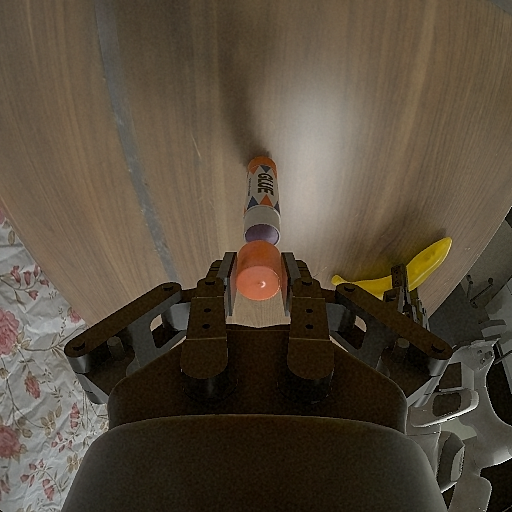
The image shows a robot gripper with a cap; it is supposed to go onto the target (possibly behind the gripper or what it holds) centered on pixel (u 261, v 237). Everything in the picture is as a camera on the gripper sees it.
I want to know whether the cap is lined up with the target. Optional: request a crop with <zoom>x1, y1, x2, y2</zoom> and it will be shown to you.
<zoom>180, 180, 300, 300</zoom>
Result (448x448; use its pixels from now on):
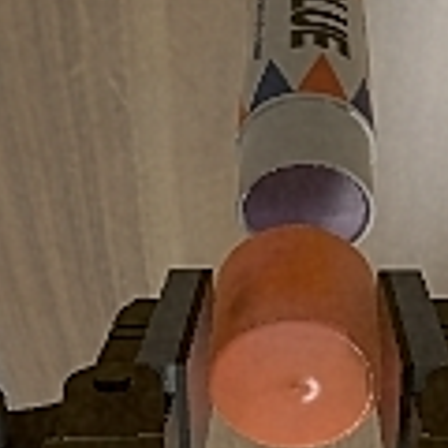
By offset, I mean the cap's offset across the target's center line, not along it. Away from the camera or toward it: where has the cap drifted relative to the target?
Away from it
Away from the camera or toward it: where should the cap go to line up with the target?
Toward it
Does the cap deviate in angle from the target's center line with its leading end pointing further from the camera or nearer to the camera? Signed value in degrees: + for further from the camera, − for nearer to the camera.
13
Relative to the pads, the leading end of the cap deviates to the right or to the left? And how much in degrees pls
0°
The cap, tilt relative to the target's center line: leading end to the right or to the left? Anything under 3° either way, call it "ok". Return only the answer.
ok
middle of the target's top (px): [305, 213]
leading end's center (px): [295, 294]
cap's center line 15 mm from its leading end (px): [294, 348]
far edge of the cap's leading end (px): [295, 357]
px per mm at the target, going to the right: 5.6
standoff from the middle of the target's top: 17 mm
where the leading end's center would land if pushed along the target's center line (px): [296, 226]
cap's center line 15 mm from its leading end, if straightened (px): [294, 364]
